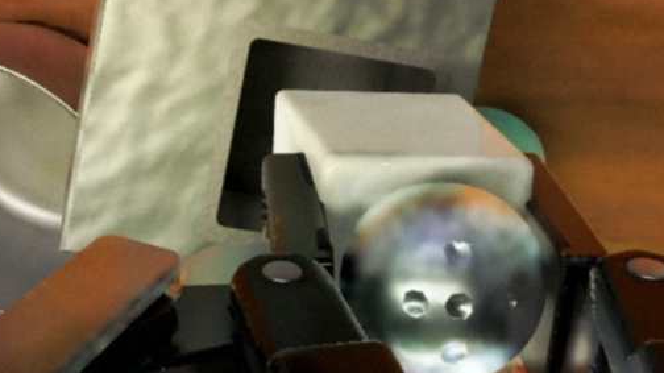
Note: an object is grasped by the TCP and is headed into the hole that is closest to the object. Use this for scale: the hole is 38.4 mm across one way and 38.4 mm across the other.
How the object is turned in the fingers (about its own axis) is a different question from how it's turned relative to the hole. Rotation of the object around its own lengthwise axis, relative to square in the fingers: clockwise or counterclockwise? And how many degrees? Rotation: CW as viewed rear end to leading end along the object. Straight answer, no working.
clockwise, 2°
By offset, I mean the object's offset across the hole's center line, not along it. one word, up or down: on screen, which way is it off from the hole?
down
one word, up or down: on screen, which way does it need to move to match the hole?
up
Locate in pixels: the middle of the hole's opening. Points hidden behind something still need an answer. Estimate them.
(326, 148)
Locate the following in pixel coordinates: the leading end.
(364, 183)
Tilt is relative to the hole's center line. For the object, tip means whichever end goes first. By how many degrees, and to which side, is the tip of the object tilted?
6° to the right
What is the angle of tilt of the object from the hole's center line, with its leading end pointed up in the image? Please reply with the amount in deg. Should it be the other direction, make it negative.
-3
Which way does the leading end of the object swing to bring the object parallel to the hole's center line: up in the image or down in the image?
up
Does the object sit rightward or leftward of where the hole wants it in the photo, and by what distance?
Rightward, 4 mm
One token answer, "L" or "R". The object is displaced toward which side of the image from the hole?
R
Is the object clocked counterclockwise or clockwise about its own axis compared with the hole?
counterclockwise
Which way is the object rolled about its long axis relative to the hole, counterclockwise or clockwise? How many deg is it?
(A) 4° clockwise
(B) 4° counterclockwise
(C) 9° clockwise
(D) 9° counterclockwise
D
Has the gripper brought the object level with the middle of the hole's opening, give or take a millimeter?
no
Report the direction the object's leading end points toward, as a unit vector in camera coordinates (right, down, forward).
[-0.01, -0.17, 0.98]
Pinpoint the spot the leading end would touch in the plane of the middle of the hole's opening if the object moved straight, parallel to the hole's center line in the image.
(345, 166)
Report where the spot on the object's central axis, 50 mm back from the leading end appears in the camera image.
(414, 248)
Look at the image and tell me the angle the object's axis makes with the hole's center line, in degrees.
7°
